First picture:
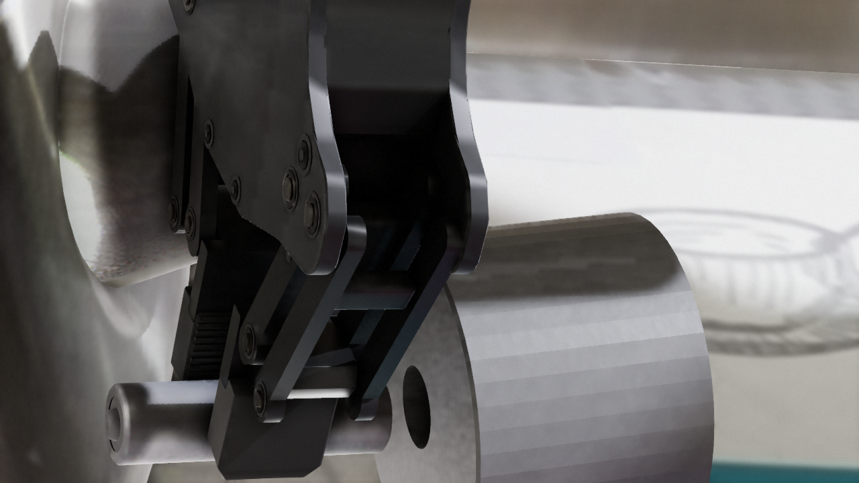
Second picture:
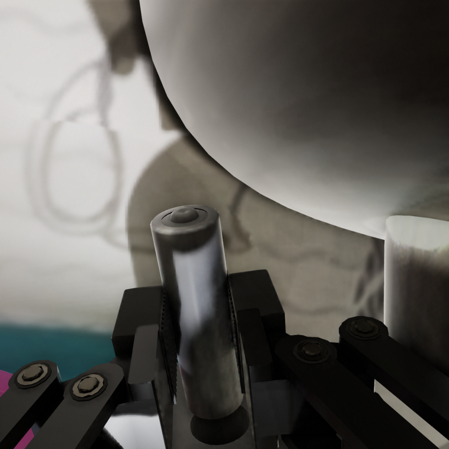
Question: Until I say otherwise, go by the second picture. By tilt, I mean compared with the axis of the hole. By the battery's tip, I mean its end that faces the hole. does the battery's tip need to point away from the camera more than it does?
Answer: no
